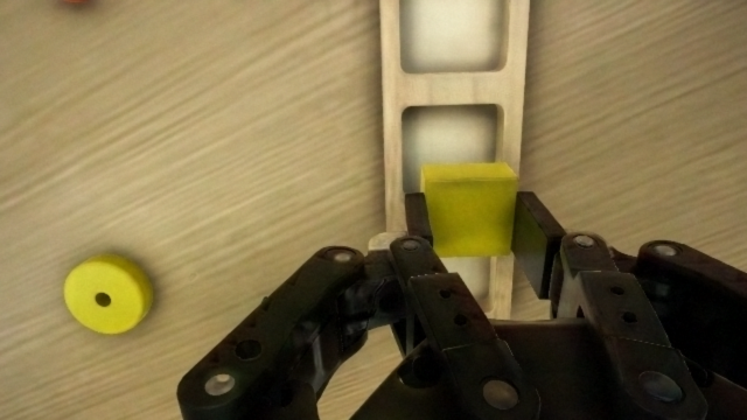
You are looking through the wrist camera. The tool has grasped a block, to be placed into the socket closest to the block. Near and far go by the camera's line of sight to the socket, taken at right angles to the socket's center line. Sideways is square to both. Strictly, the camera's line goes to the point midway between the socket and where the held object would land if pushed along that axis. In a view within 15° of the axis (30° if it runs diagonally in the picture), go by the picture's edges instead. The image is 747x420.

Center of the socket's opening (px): (451, 155)
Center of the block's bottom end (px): (461, 201)
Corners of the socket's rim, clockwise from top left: (401, 106), (505, 103), (499, 201), (402, 203)
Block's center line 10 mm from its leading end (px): (466, 211)
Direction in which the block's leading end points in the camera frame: [0.00, -0.40, 0.91]
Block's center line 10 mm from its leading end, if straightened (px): (465, 209)
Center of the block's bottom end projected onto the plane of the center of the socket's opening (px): (457, 193)
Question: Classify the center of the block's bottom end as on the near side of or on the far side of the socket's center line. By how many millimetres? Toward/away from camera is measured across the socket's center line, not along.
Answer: 15.0 mm to the far side
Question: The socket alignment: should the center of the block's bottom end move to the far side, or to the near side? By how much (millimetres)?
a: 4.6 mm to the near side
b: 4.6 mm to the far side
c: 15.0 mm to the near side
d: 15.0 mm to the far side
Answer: c
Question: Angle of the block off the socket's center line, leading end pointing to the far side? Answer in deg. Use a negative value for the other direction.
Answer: -6
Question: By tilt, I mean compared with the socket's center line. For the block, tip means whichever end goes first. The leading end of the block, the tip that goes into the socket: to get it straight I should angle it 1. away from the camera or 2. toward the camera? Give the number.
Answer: 1
